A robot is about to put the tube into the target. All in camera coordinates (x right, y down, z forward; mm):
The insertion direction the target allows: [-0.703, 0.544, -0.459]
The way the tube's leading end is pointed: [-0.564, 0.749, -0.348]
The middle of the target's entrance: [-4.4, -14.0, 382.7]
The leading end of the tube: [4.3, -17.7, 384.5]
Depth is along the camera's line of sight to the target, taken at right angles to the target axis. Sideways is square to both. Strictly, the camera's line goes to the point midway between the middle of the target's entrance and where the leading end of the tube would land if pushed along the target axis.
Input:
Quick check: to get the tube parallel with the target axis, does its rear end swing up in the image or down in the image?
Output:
down

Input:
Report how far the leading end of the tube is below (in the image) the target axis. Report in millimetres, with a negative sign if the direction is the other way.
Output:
+2

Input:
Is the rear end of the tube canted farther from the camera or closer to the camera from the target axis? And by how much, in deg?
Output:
6 degrees closer
